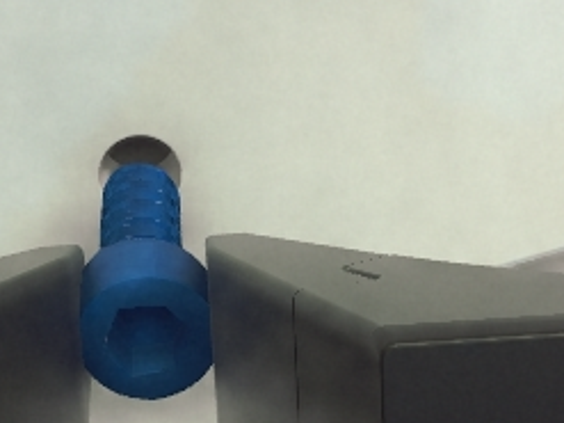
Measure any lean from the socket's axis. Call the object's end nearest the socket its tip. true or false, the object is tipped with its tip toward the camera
true
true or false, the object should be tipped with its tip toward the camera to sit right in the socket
false
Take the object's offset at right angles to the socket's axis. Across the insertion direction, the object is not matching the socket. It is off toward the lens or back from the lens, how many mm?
Toward the lens, 1.6 mm.
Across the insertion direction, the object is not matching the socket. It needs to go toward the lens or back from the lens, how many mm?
Back from the lens, 1.6 mm.
